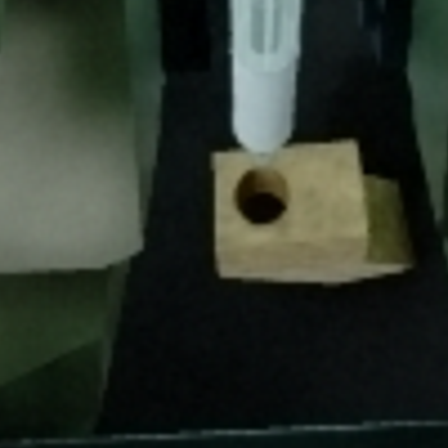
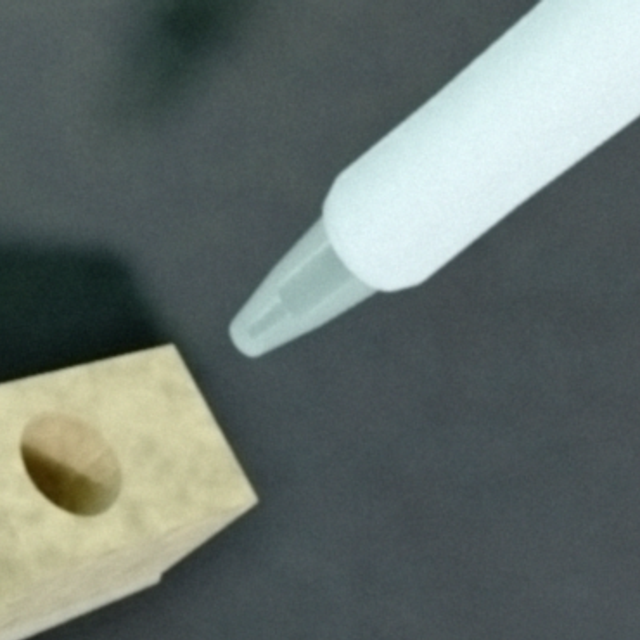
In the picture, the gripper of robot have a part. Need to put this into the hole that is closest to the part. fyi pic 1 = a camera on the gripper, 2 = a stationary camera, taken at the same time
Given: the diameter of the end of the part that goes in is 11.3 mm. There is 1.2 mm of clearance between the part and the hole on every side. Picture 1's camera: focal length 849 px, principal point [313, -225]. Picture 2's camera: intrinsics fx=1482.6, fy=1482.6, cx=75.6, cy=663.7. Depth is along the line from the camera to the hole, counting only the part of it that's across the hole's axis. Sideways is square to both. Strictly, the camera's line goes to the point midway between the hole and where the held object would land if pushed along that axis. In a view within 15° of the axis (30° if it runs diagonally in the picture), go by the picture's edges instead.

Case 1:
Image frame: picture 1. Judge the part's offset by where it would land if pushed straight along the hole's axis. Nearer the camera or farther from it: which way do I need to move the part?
Farther from it.
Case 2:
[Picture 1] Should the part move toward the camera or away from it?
away
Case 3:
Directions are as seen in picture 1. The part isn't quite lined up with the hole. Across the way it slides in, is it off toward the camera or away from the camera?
toward
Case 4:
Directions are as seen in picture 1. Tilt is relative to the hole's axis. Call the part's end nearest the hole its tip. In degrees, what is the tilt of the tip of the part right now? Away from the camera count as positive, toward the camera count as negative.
+2°
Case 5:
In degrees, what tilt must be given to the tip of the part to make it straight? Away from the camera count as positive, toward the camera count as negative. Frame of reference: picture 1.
-2°
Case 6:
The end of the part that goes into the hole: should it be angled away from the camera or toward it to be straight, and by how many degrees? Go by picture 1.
Toward the camera, 2°
